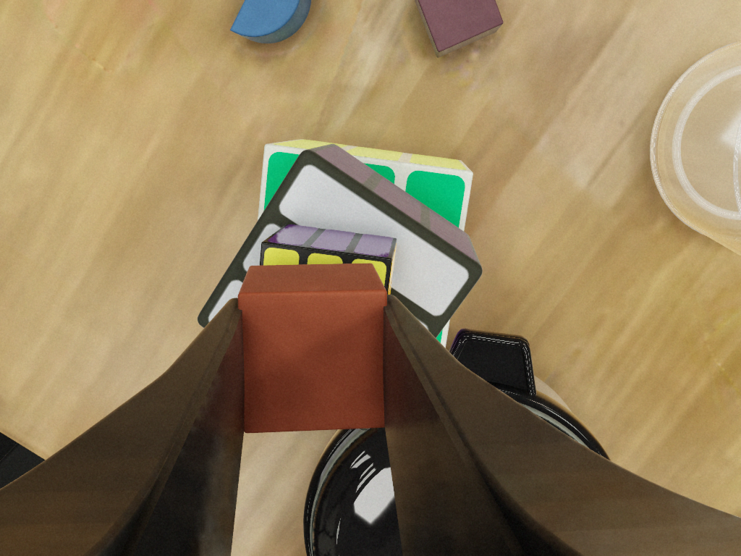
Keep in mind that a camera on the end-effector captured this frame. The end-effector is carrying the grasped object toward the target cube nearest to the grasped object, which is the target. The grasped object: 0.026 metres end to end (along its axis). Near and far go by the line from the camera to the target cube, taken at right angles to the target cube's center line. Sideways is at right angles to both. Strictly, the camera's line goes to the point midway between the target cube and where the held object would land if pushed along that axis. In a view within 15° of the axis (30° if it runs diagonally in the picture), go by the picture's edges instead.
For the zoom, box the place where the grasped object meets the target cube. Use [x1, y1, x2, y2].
[140, 150, 420, 430]
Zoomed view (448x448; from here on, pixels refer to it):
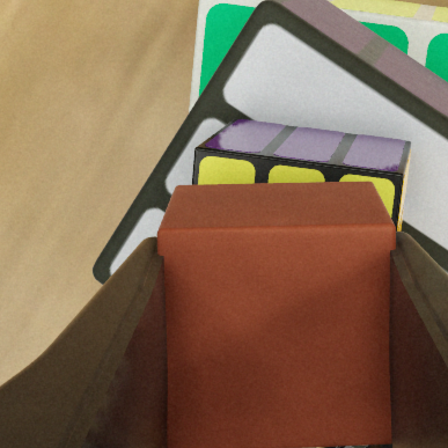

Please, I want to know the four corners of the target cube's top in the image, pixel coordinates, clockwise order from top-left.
(193, 146), (404, 173), (379, 374), (176, 346)

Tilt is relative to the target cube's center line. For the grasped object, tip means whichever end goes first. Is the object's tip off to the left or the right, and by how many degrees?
The left, 8°

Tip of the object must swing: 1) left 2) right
2

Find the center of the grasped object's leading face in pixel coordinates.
(276, 278)

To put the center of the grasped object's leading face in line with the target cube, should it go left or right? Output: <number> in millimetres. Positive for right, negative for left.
0

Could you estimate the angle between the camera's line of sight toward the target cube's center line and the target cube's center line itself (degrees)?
17°

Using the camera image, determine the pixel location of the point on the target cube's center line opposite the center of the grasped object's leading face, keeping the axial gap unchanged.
(280, 276)

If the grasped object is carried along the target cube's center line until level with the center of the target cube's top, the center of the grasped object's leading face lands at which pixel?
(284, 263)

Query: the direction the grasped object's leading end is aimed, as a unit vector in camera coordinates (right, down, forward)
[-0.09, -0.21, 0.97]

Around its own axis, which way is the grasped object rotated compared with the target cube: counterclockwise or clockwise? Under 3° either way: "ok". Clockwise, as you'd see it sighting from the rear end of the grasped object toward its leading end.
counterclockwise

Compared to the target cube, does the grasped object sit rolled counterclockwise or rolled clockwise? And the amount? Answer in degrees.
counterclockwise, 7°

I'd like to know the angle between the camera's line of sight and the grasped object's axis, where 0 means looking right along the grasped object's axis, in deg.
16°

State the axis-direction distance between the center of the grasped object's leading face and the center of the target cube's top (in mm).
7 mm

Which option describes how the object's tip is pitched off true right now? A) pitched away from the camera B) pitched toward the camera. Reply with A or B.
A

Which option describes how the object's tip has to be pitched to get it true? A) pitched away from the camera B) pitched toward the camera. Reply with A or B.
B

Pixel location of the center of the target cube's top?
(287, 262)

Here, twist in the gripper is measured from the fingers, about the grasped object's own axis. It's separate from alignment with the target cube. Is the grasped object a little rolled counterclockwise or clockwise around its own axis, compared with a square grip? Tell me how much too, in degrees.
0°

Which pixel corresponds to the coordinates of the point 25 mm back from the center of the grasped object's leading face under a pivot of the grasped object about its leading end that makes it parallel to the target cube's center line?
(241, 341)
